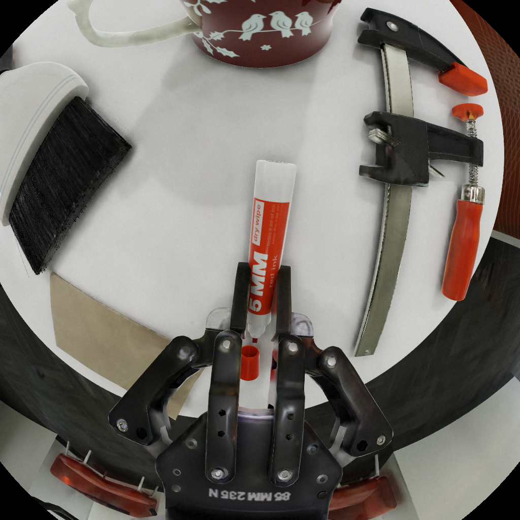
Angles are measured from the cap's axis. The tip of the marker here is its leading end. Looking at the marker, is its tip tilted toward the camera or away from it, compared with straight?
away
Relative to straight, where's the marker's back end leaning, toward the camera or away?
It's leaning toward the camera.
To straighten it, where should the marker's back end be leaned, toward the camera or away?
It should be leaned away from the camera.
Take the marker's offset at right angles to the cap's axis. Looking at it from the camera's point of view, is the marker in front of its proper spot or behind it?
front
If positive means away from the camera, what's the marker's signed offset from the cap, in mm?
-3.5 mm
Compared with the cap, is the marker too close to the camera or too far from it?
Too close
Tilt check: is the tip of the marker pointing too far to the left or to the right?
left
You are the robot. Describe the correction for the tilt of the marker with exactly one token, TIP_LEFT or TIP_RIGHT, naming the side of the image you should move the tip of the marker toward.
TIP_RIGHT
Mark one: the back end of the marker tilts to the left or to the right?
right
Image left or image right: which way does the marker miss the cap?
Image right
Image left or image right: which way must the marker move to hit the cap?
Image left
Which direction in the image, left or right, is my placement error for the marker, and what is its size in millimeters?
Right, 3.2 mm
